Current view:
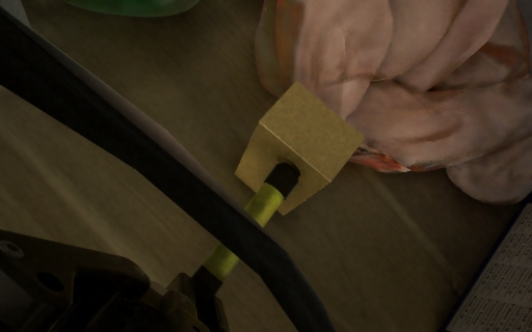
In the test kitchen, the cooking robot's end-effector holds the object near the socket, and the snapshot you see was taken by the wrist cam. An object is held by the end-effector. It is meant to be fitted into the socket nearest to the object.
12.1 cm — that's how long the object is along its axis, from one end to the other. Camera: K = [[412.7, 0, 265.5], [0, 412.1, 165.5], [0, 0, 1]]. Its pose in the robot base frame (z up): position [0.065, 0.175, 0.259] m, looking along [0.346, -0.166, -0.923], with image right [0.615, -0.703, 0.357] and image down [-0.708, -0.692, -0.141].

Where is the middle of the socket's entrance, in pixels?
[288, 165]
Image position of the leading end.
[291, 168]
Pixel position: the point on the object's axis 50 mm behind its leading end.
[221, 251]
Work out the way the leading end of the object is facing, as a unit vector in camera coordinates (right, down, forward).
[0.63, -0.73, 0.26]
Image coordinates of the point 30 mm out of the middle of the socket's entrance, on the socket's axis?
[249, 211]
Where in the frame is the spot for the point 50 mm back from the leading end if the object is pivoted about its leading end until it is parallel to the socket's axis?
[222, 251]
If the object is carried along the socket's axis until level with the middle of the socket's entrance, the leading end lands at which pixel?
[295, 163]
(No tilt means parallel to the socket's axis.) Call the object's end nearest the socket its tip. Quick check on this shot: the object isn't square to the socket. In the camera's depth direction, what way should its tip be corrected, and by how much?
Away from the camera, 5°
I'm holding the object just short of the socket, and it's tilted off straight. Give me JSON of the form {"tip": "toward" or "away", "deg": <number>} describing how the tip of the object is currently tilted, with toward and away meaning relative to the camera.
{"tip": "toward", "deg": 5}
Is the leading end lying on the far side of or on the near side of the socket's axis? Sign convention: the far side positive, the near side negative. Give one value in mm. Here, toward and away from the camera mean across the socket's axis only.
-7
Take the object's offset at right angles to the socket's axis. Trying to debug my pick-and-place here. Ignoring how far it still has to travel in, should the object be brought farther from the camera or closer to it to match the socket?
Farther
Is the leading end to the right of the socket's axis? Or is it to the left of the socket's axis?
right
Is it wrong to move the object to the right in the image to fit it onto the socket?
Yes
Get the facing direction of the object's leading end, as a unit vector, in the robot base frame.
[1.00, 0.02, 0.09]
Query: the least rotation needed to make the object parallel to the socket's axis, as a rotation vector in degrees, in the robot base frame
[0, 5, -1]
